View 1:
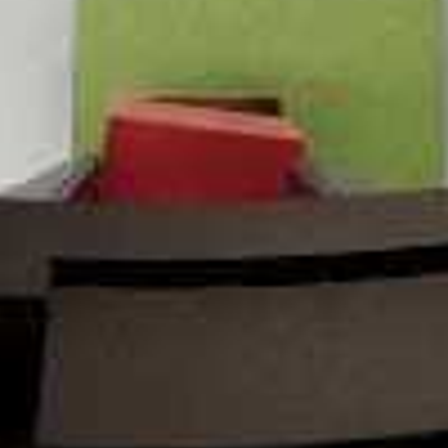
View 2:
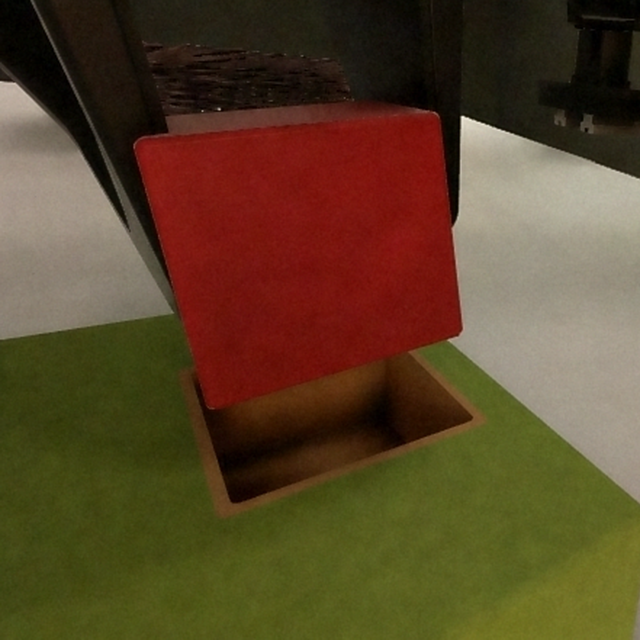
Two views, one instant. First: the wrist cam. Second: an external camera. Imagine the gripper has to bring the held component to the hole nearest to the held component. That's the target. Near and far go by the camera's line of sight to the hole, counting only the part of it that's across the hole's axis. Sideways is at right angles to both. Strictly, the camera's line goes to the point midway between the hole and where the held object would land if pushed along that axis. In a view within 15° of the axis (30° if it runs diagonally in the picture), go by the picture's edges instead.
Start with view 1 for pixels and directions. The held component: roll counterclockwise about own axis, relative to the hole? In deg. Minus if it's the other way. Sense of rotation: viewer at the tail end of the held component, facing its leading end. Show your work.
Across its leading end, its midline runs from [105, 178] to [273, 200]
Matched to the hole, that would run from [104, 189] to [274, 189]
So it's rolled about 8° clockwise
So: -8
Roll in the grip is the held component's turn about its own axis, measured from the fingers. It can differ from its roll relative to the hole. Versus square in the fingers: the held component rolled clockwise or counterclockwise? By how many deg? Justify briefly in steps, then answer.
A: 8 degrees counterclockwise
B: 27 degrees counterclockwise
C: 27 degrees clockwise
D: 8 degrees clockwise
Across its leading end, its midline runs from [105, 178] to [273, 200]
Square in the fingers, that would run from [104, 190] to [274, 188]
So it's rolled about 8° clockwise
So: D
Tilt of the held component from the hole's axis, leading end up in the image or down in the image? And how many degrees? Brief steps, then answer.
Leading end at [189, 190]
10 mm back along its center line: [189, 202]
If it were straight, that would be at [180, 199]
The difference has a component of 3.4 px down in the image
At about 5.95 px/mm, that's 3.4 / 5.95 = 0.6 mm
Its tail end leans asin(0.6 / 10) = 3° that way, so its leading end points up in the image
So: Up, 3 degrees
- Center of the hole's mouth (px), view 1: [197, 180]
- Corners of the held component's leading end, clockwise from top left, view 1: [118, 95], [286, 117], [259, 280], [92, 259]
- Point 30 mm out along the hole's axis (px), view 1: [171, 205]
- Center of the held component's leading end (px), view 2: [328, 323]
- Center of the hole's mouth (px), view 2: [329, 395]
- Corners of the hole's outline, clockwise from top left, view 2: [189, 372], [386, 330], [475, 419], [231, 505]
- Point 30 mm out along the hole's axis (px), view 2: [330, 190]
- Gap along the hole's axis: 11.1 mm
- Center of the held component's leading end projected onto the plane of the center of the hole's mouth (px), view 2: [328, 394]
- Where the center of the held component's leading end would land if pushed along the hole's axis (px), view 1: [197, 182]
